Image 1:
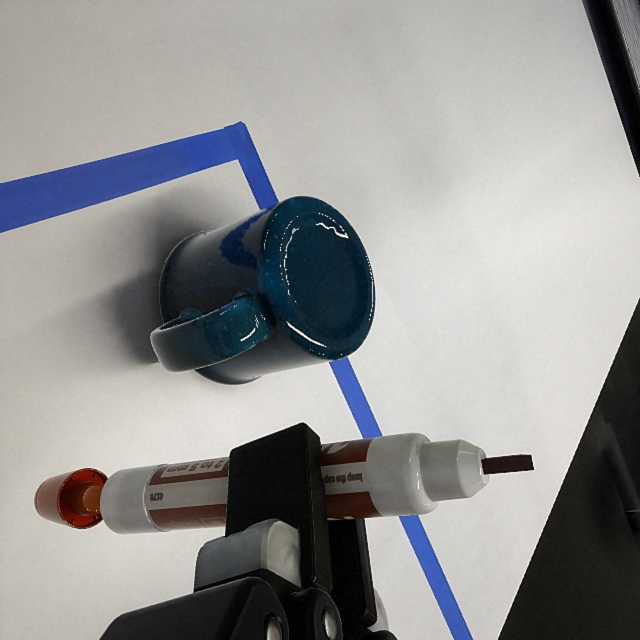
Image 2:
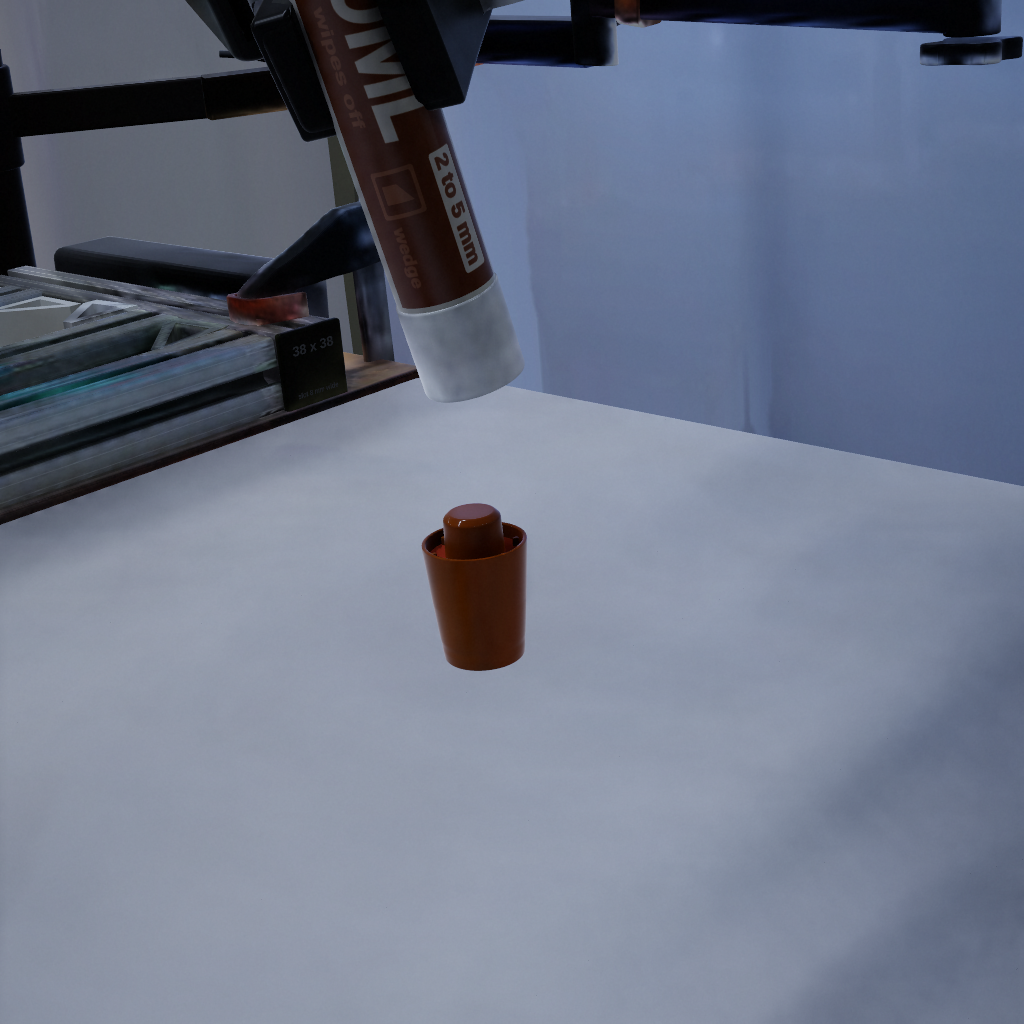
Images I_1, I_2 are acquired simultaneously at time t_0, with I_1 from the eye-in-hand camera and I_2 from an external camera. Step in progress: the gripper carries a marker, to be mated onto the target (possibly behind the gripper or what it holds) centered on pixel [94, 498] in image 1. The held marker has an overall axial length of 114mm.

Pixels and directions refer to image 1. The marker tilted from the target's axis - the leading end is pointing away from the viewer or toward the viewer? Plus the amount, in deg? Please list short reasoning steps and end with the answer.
If it were straight, the marker would be seen about 30° from end-on
It's seen about 43° from end-on
Its tail end leans 43 - 30 = 13° away from the viewer, so its leading end points toward the viewer
Answer: 13° toward
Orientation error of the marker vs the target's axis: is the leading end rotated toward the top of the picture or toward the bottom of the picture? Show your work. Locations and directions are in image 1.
Leading end at (124, 501)
50 mm back along its center line: (269, 487)
If it were straight, that would be at (236, 501)
The difference has a component of 15.2 px toward the top of the picture
At about 4.35 px/mm, that's 15.2 / 4.35 = 3.5 mm
Its tail end leans asin(3.5 / 50) = 4° that way, so its leading end points toward the bottom of the picture
Answer: Down
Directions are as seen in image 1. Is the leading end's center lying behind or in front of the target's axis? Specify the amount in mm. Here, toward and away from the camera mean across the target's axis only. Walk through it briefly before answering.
Image 1: leading end at (124, 501), target at (94, 498)
Image 2: leading end at (475, 378), target at (471, 511)
Let g be the gap along the axis, d the offset away from image 1's camera, and s the offset downward in image 1
s ≈ 0.9 mm
In image 1 it looks 8.1 mm out along the axis: 0.46 g + 0.89 d = 8.1
In image 2 it looks 22.6 mm out along the axis: 0.94 g - 0.04 d + 0.35 s = 22.6
Solving: g = 23.6 mm, d = -3.1 mm
Answer: 3.1 mm in front
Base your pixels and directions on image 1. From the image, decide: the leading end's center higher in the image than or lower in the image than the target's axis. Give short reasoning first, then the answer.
Leading end at (124, 501), target at (94, 498)
Gap along the axis ≈ 23.7 mm
Pushed straight on, it lands at (85, 501)
Its miss has a component of 3.0 px toward the bottom of the picture
Scale that way ≈ 3.35 px/mm
Offset = 3.0 / 3.35 = 0.9 mm
Answer: Lower
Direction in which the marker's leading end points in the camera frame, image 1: [-0.86, 0.21, 0.46]
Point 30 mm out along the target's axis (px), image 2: (455, 347)
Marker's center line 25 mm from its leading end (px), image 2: (430, 244)
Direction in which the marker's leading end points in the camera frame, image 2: [0.29, 0.85, 0.44]
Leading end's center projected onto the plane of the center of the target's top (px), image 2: (487, 507)
